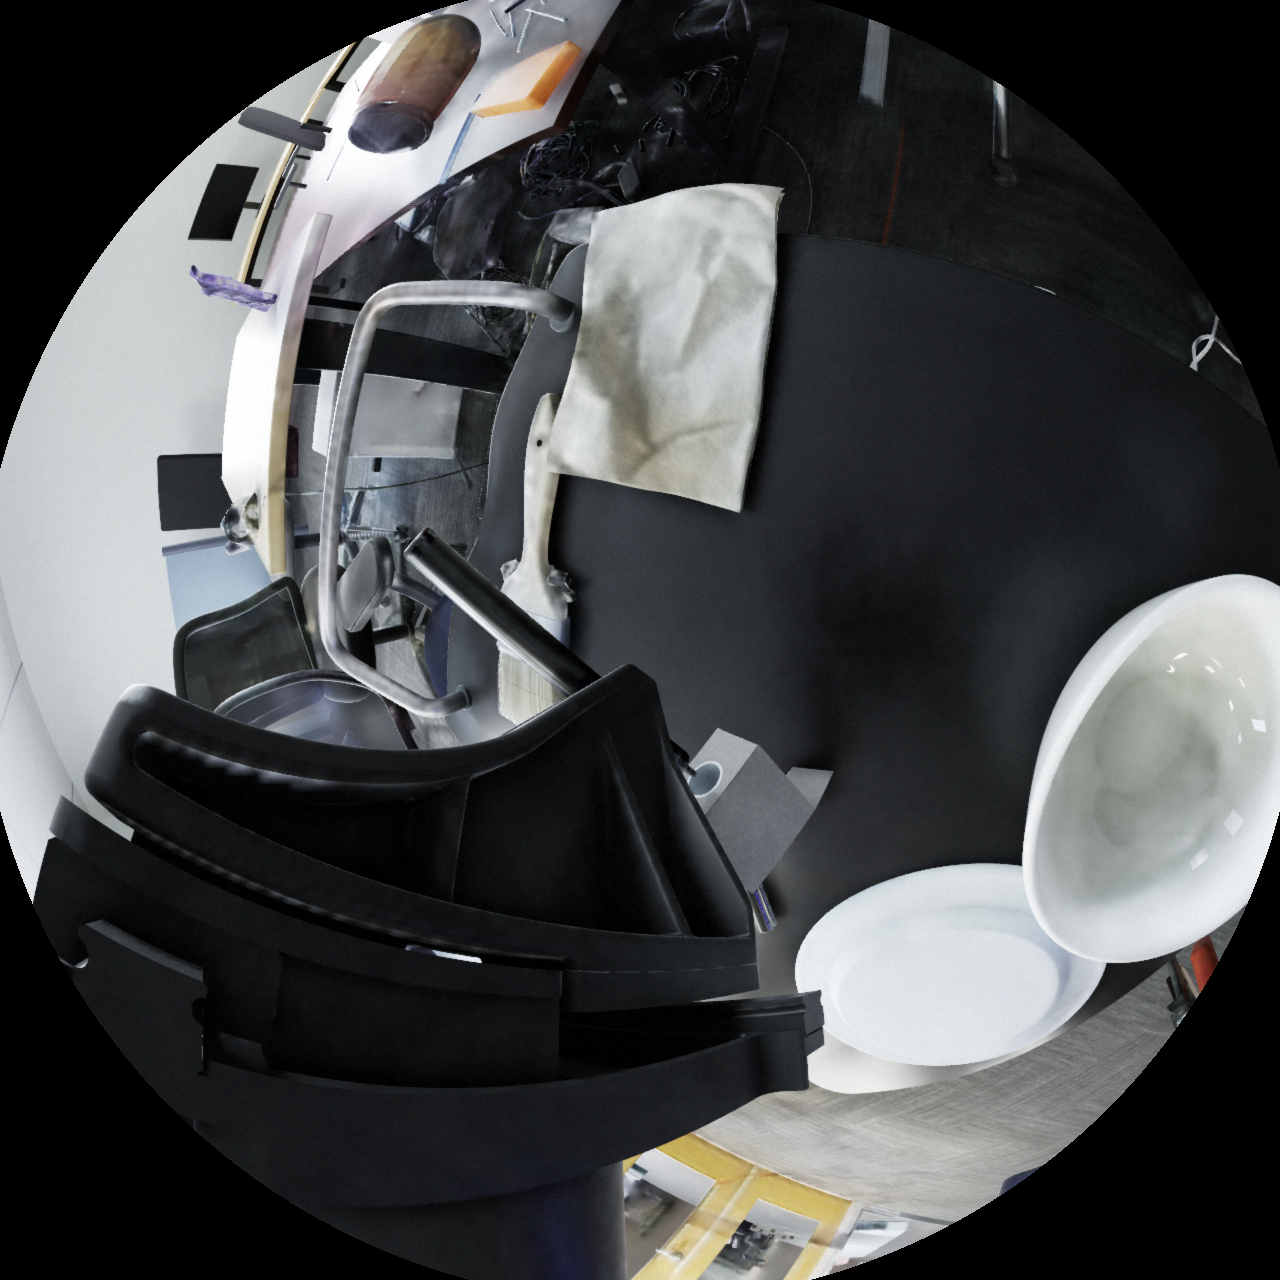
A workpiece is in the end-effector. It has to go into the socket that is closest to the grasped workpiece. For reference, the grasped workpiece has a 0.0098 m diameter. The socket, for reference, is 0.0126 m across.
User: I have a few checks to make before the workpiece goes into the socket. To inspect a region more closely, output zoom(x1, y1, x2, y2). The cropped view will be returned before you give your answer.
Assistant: zoom(680, 720, 780, 820)
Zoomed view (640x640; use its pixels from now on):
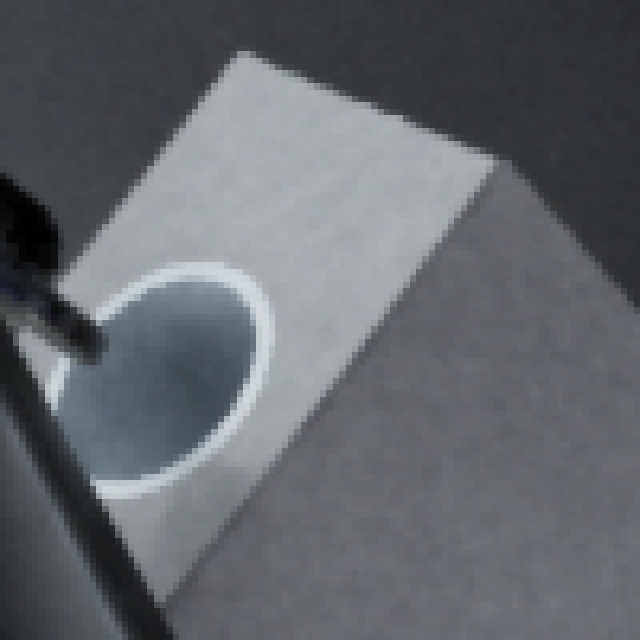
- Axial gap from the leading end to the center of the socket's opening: 7.2 mm
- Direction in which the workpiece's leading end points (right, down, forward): [0.63, 0.61, 0.47]

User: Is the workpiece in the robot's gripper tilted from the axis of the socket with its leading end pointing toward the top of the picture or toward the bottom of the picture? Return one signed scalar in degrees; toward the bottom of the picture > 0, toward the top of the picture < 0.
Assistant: -3
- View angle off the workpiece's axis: 45°

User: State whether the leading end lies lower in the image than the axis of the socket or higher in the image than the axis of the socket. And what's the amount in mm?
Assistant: 1.0 mm lower

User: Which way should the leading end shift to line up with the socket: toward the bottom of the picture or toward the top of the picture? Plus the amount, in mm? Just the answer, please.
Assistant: 1.0 mm up
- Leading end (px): (100, 355)
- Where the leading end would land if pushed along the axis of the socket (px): (178, 426)

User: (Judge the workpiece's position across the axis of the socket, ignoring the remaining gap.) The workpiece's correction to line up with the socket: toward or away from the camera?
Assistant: Away
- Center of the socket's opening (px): (154, 378)

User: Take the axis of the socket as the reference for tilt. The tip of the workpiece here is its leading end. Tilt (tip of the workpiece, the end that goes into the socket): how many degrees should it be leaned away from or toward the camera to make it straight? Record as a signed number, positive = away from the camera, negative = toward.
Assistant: -4°
